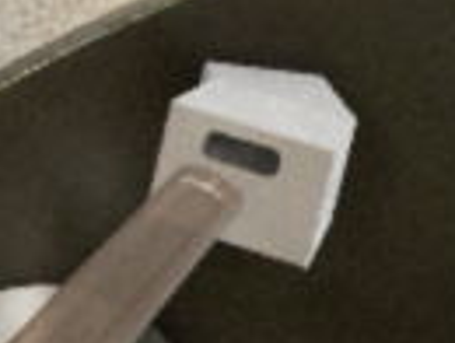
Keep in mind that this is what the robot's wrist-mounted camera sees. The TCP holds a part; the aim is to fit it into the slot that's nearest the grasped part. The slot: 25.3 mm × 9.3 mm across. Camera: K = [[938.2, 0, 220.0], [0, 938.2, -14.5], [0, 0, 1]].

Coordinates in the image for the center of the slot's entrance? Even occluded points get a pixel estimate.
[241, 153]

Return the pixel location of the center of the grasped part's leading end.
[217, 182]

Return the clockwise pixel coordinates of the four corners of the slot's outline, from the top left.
[207, 128], [283, 151], [276, 179], [200, 156]

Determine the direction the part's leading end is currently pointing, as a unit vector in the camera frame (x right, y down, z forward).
[0.25, -0.07, 0.97]

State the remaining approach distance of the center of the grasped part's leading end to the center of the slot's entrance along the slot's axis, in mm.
Hard to tell at this size: about 0 to 9 mm. A closer look would settle it.

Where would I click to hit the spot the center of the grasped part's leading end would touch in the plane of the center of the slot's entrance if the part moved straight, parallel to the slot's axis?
[219, 181]

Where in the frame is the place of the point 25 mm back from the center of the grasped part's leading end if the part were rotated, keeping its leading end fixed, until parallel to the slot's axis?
[194, 204]

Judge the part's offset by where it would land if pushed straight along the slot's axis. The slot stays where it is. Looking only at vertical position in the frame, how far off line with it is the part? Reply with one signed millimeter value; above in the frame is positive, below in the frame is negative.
-9 mm

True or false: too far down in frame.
True

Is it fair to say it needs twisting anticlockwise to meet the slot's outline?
Yes

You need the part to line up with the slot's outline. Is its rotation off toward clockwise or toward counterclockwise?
It's off toward clockwise.
